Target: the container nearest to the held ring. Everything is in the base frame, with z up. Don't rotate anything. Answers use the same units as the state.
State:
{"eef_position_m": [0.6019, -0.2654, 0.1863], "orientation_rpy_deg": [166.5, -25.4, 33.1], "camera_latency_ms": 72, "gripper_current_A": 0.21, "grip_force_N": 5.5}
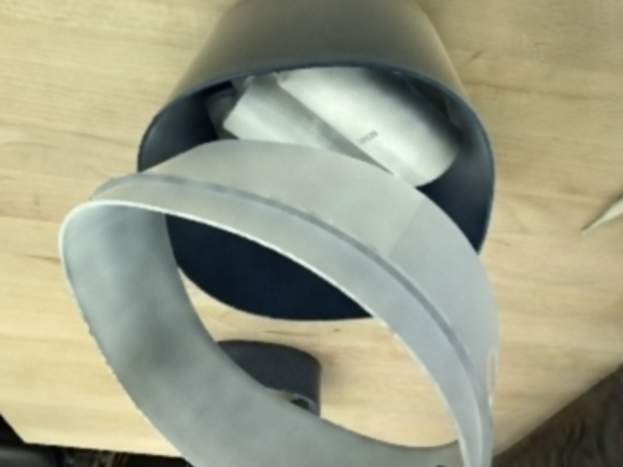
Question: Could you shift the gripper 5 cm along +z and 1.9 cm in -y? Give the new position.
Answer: [0.6019, -0.2844, 0.2363]
